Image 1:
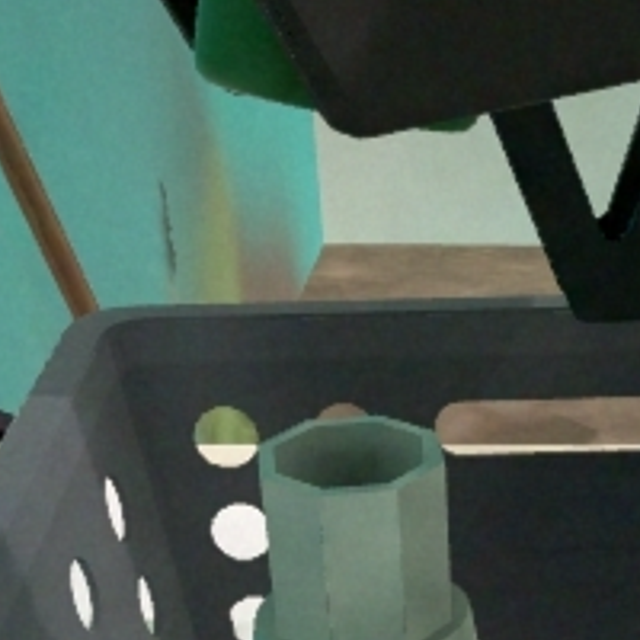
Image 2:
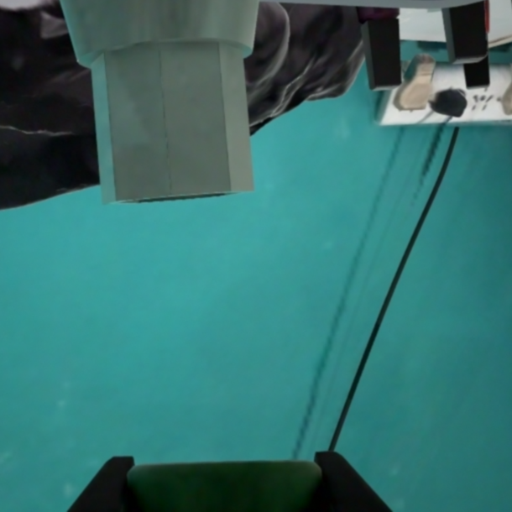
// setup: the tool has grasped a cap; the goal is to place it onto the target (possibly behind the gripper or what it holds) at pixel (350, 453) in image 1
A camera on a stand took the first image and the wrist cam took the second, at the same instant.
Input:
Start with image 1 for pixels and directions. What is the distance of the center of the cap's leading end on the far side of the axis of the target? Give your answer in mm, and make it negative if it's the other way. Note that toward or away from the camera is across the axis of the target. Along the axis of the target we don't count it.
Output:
-2.6
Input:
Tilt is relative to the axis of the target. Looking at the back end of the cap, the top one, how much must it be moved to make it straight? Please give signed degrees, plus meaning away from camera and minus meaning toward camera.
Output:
-9°
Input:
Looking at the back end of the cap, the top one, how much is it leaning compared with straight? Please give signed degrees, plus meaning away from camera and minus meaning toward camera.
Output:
+9°
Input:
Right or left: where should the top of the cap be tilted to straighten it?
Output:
left
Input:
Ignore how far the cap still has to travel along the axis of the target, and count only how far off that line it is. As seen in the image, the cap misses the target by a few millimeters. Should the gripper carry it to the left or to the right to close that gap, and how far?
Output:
To the left, 1.1 mm
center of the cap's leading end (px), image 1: (336, 108)
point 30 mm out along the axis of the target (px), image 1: (323, 117)
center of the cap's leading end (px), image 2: (223, 462)
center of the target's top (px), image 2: (178, 198)
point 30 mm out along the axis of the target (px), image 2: (199, 453)
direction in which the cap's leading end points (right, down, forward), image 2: [-0.02, -0.95, 0.30]
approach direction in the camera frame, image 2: [-0.08, -1.00, 0.04]
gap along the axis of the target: 31.2 mm
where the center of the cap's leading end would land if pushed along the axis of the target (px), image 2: (201, 196)
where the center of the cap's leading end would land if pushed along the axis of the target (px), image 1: (362, 464)
